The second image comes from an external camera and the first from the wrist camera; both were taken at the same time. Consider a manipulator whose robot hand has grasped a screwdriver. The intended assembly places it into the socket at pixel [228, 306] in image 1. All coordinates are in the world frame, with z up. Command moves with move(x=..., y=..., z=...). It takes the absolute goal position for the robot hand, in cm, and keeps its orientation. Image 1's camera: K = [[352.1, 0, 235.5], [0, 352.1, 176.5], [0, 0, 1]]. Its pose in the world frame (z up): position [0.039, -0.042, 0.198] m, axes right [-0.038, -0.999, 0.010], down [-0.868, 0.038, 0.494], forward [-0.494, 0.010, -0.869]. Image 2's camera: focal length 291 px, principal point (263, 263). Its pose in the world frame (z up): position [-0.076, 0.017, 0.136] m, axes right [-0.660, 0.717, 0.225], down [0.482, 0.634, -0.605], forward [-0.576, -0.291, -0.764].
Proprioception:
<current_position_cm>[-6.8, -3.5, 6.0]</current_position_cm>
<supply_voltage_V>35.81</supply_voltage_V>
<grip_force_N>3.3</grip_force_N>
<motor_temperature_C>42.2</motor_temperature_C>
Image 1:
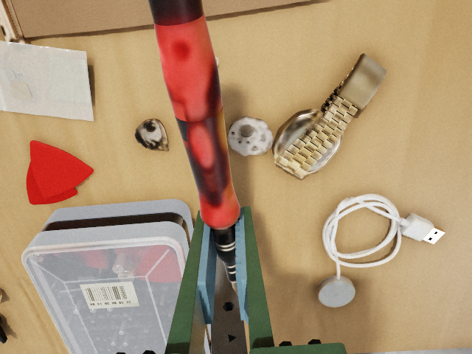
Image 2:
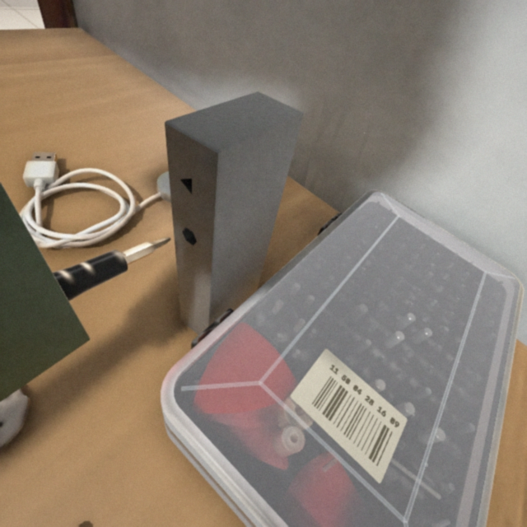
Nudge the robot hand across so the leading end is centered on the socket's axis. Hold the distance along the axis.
move(x=-6.9, y=-2.9, z=6.4)

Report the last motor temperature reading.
42.2 C
